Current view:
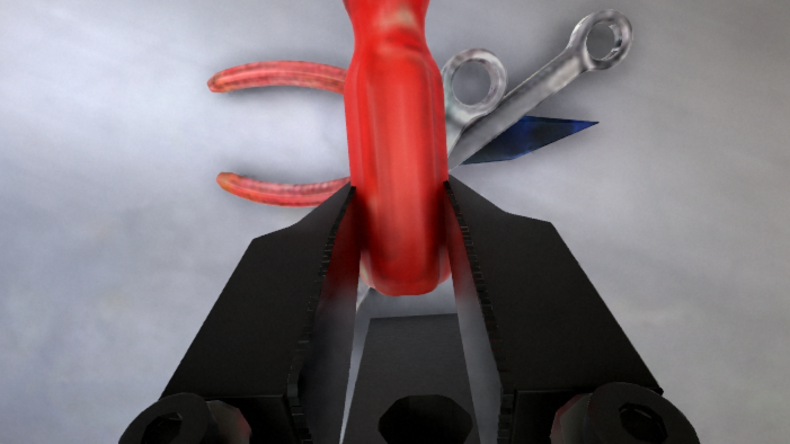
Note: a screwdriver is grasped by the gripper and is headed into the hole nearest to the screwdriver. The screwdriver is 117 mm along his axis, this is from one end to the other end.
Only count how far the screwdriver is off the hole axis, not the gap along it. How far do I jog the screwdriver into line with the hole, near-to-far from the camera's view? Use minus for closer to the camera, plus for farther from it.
+2.0 mm
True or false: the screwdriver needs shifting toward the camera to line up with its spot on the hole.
False
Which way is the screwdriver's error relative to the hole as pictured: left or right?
Left
